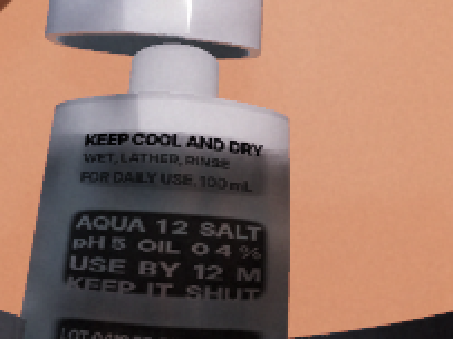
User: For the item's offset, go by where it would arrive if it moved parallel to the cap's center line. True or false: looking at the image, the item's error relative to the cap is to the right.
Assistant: True
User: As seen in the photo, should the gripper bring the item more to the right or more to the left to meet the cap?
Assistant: It should bring it more to the left.
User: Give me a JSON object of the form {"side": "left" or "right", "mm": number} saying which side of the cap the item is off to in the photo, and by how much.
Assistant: {"side": "right", "mm": 5.3}
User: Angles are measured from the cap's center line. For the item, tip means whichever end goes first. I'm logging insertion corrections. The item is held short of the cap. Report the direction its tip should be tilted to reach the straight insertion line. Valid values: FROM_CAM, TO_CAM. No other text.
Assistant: TO_CAM
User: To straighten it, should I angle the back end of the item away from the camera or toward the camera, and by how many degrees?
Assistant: Away from the camera, 17 degrees
